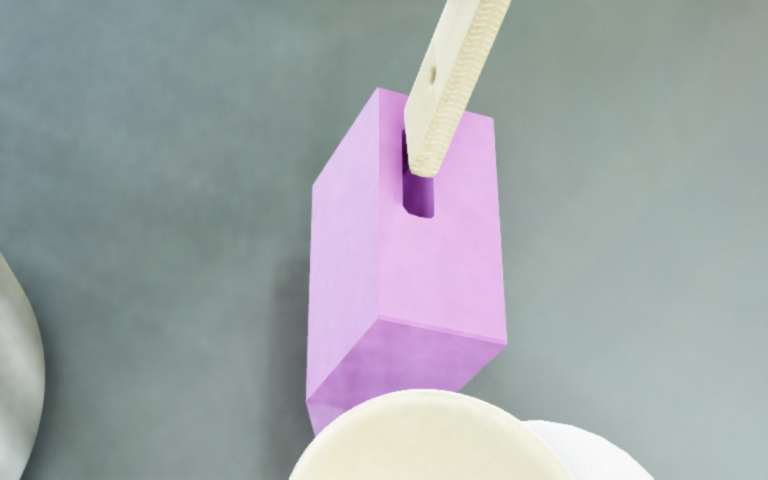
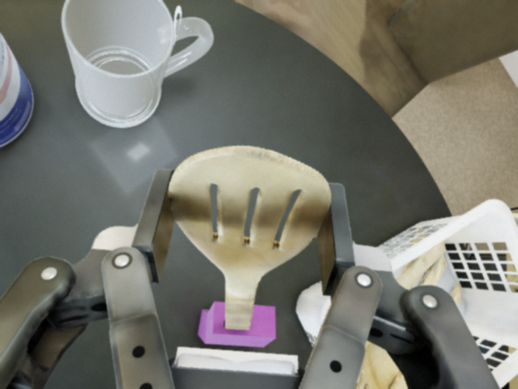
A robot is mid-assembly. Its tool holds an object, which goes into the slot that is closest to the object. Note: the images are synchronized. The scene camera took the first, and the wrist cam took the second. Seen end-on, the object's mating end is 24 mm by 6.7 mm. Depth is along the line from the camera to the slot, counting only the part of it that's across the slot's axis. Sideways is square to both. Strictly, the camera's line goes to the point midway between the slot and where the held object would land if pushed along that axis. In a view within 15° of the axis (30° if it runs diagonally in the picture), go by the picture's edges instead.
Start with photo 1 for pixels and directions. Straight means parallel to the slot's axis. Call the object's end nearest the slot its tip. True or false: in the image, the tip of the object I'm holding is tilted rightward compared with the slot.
True
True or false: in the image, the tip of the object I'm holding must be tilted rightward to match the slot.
False
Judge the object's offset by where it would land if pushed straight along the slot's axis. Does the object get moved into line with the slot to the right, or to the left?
right
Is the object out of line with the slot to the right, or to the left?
left
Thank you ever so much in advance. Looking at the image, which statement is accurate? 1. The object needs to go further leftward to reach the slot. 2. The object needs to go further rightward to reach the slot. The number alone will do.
2
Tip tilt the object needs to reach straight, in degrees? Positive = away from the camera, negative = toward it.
+7°
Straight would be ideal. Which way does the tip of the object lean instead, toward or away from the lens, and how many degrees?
Toward the lens, 7°
